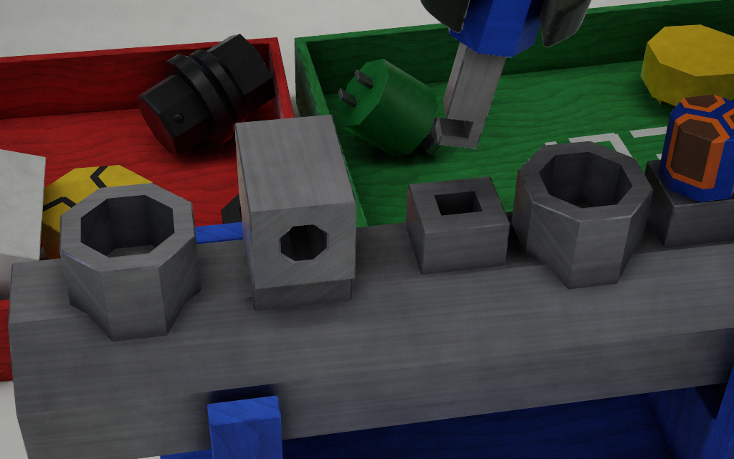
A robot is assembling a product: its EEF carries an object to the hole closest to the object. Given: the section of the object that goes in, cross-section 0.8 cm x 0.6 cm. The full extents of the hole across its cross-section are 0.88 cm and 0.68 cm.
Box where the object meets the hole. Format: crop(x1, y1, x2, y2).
crop(290, 0, 620, 330)
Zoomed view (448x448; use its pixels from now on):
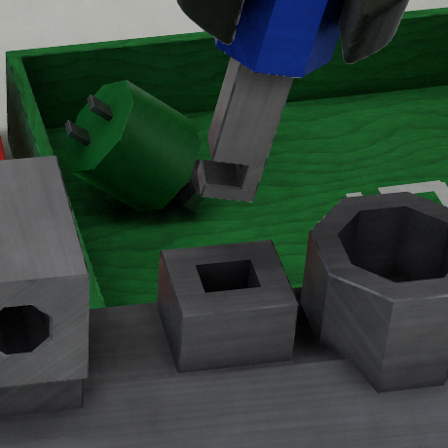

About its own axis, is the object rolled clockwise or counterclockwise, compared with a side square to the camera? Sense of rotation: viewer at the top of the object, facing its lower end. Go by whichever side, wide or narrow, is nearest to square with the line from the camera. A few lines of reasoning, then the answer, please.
Across its lower end, its midline runs from [198, 184] to [250, 190]
Square to the camera, that would run from [198, 179] to [250, 195]
So it's rolled about 17° counterclockwise
=> counterclockwise

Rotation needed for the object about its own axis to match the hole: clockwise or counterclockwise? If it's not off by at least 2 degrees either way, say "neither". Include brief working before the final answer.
Across its lower end, its midline runs from [198, 184] to [250, 190]
Matched to the hole, that would run from [198, 186] to [250, 188]
So it's rolled about 7° clockwise
=> counterclockwise

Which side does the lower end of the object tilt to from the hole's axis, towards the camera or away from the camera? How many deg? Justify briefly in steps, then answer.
If it were straight, the object would be seen about 54° from end-on
It's seen about 52° from end-on
Its top leans 54 - 52 = 2° towards the camera, so its lower end points away from the camera
=> away, 2 degrees

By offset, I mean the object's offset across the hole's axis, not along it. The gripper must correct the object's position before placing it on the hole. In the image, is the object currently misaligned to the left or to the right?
To the left

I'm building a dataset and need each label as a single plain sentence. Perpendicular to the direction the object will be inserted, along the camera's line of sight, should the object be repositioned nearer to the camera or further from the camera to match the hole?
It should be repositioned nearer to the camera.

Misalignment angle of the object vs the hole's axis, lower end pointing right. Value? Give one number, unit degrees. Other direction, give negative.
-10

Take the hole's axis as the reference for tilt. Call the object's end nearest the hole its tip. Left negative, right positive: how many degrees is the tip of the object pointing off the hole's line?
-10°
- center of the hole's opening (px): [228, 276]
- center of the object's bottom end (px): [224, 187]
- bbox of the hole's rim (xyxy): [194, 259, 261, 293]
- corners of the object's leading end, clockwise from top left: [196, 171], [248, 177], [253, 203], [200, 197]
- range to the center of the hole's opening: 24.5 cm
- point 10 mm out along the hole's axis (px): [232, 223]
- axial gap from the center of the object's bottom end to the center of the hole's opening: 14.3 mm
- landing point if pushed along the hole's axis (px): [218, 262]
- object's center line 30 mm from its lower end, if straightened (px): [239, 8]
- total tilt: 10 degrees
